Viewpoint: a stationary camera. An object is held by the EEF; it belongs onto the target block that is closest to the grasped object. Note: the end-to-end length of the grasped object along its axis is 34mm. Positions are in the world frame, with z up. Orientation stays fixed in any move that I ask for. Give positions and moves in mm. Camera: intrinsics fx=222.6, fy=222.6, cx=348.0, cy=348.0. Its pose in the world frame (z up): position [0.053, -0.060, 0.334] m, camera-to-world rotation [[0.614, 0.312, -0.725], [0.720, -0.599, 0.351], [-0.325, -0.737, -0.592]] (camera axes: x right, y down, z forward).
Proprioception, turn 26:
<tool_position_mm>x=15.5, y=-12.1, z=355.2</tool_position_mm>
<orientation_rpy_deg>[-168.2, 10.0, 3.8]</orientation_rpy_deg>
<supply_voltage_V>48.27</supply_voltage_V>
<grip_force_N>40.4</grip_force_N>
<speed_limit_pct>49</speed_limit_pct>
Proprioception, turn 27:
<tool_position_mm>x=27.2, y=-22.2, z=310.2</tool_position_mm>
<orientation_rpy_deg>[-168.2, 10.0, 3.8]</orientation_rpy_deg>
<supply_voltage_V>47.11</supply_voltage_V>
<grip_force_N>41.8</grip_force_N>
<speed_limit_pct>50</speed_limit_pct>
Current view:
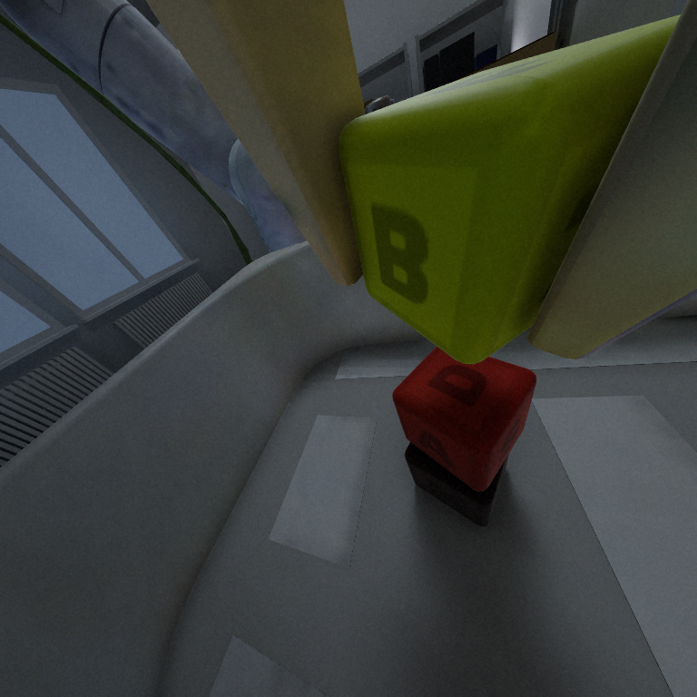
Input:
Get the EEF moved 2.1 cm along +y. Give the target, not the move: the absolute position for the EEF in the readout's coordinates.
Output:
x=27.2, y=-1.2, z=310.2
